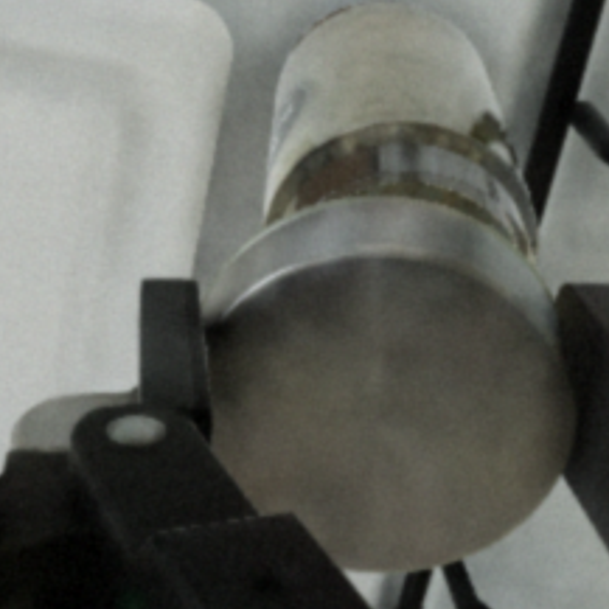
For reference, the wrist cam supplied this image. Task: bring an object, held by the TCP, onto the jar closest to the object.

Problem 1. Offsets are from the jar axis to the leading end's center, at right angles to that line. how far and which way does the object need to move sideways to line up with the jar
4.6 mm right

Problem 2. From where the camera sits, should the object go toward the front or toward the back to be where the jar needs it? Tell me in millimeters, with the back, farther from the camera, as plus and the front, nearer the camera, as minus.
+7.5 mm

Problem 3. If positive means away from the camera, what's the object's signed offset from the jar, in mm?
-7.5 mm

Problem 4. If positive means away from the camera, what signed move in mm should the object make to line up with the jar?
+7.5 mm
